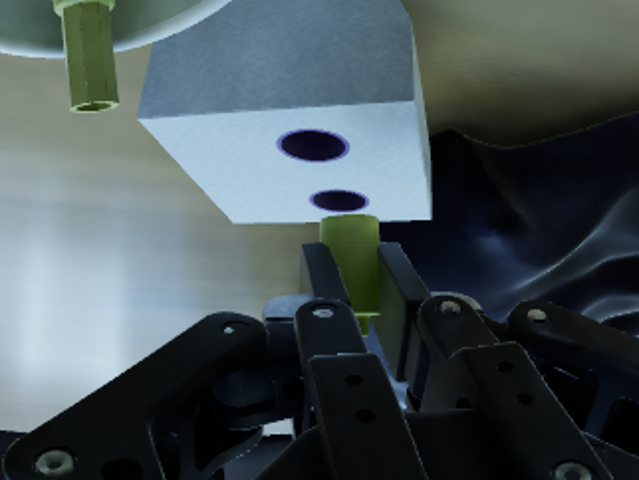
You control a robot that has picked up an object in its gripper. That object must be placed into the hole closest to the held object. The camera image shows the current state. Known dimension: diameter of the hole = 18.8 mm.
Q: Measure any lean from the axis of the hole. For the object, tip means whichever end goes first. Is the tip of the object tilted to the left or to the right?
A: The tip is tilted to the left.

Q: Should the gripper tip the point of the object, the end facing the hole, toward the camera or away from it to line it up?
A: Away from it

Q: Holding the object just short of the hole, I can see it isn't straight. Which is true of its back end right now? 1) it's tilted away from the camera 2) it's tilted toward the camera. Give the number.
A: 1

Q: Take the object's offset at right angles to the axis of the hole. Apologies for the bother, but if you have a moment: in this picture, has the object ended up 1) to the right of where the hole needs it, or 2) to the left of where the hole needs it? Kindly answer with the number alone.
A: 1

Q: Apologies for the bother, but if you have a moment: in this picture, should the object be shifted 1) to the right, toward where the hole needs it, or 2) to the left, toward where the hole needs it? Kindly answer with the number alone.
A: 2

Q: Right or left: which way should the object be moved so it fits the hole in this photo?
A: left
